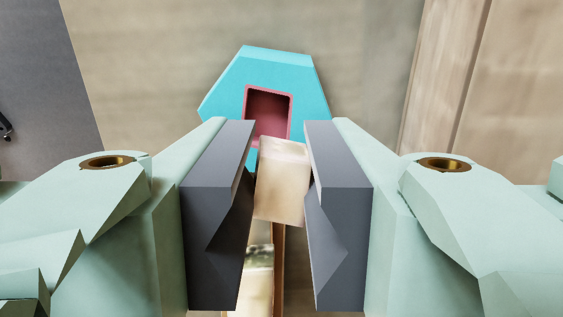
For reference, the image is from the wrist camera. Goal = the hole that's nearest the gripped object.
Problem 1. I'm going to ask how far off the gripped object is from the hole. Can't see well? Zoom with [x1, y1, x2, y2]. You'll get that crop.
[190, 40, 390, 240]
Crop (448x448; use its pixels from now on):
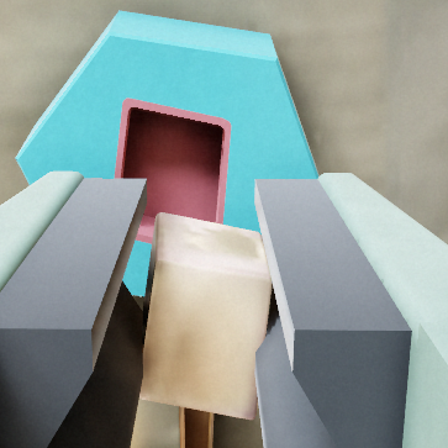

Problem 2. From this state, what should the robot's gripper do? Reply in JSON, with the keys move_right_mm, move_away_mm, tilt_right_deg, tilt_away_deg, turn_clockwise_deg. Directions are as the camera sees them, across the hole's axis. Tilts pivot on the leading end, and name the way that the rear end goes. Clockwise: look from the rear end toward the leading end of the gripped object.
{"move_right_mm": -5.1, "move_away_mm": -3.0, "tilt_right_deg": 0, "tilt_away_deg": 1, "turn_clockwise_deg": 0}
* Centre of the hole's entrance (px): [173, 182]
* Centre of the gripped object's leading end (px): [204, 292]
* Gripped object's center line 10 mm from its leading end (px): [203, 333]
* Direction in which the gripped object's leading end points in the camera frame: [0.01, -0.45, 0.89]
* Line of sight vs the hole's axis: 22 degrees
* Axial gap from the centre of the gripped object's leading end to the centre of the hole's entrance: 29.3 mm
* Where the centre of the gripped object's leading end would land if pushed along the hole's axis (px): [204, 201]
